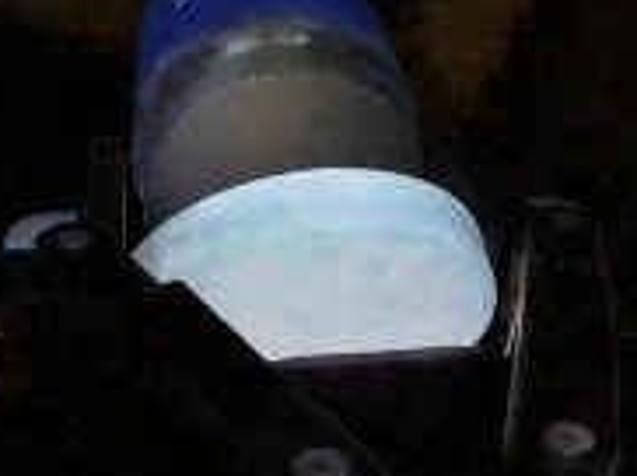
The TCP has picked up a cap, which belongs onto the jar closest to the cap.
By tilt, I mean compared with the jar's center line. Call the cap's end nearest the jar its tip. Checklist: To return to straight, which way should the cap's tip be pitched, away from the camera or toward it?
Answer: The tip should be pitched 13° away from the camera.

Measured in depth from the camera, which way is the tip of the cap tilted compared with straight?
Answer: Toward the camera

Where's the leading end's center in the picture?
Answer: (301, 291)

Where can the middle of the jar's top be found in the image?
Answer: (286, 200)

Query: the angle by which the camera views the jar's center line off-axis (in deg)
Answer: 37°

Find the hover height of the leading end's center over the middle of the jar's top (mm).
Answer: 27.0 mm

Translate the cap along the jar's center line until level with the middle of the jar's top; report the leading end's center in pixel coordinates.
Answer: (284, 201)

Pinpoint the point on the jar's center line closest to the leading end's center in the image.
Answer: (305, 290)

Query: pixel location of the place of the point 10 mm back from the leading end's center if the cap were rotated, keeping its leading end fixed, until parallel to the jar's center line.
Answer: (309, 331)
